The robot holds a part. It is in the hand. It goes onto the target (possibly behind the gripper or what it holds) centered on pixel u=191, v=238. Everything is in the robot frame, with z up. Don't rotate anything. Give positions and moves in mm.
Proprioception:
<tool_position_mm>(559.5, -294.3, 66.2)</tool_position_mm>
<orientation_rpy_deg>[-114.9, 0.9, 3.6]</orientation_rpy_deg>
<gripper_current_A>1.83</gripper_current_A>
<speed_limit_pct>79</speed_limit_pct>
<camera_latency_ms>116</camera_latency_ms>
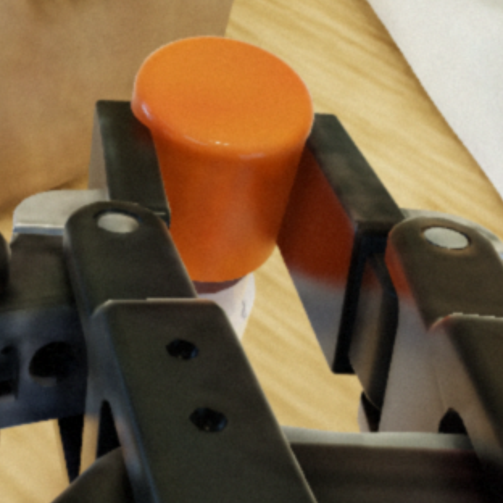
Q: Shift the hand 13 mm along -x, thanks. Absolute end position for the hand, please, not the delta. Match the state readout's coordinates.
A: (546.5, -294.3, 66.2)
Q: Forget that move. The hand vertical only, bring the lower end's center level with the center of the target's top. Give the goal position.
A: (559.5, -294.3, 60.3)
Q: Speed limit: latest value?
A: 79%
